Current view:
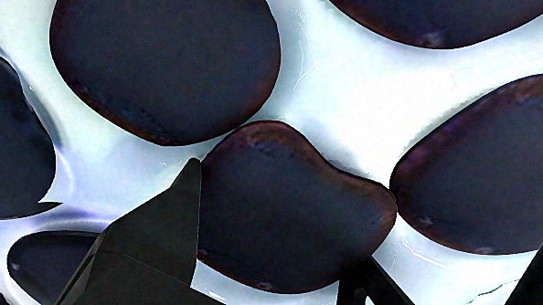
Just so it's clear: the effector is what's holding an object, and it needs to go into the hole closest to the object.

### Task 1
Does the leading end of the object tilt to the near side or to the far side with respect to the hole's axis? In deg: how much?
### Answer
far side, 2°
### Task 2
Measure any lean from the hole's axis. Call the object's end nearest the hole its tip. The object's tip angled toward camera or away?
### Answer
away
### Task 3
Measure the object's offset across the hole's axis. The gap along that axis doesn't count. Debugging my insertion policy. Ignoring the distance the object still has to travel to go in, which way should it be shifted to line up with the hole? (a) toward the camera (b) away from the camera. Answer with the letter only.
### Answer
b
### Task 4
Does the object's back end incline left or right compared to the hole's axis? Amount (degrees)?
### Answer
right, 1°
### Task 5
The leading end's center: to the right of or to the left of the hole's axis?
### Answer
left
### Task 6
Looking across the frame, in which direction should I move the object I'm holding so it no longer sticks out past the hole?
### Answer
To the right.
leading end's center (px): (277, 214)
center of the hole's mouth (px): (278, 250)
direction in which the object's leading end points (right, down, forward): [0.11, -0.50, 0.86]
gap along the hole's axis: 5.4 mm
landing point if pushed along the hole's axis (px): (278, 204)
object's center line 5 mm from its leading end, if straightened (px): (277, 224)
